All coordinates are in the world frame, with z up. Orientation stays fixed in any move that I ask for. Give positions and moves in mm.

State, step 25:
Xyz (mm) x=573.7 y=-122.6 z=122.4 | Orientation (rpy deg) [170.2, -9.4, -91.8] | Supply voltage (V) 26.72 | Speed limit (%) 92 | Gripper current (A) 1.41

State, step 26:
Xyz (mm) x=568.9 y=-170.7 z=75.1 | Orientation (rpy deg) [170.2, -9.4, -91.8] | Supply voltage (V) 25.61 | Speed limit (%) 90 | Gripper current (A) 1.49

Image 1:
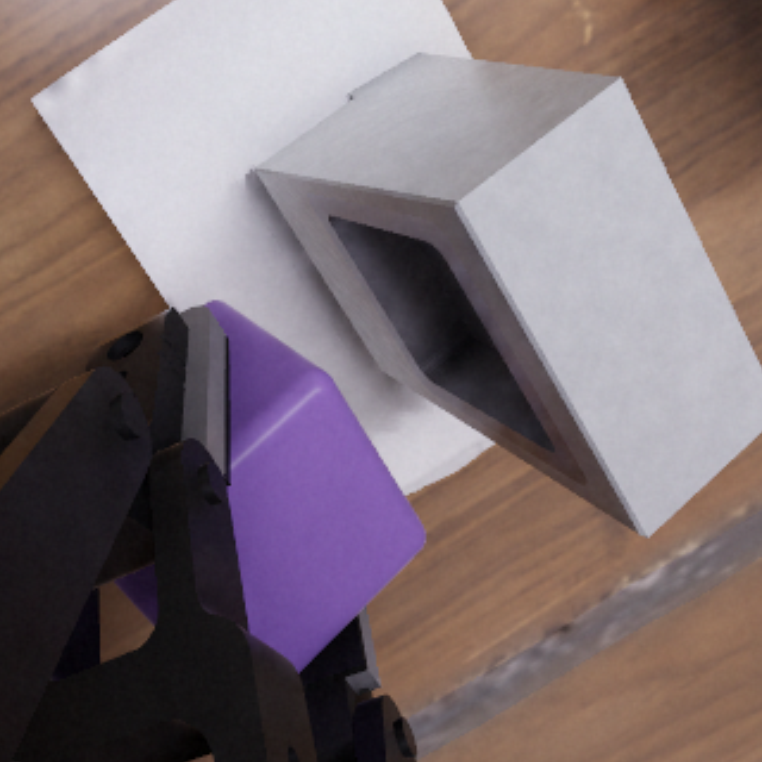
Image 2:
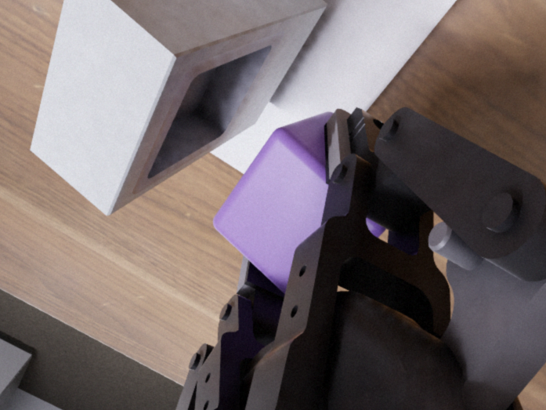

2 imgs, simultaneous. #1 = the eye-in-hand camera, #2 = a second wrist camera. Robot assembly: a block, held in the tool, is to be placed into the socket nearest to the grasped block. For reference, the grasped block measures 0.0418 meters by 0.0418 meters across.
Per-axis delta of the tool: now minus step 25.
x=-4.8 y=-48.1 z=-47.3
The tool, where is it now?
x=568.9 y=-170.7 z=75.1
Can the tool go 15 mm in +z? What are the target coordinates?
x=568.9 y=-170.7 z=90.1
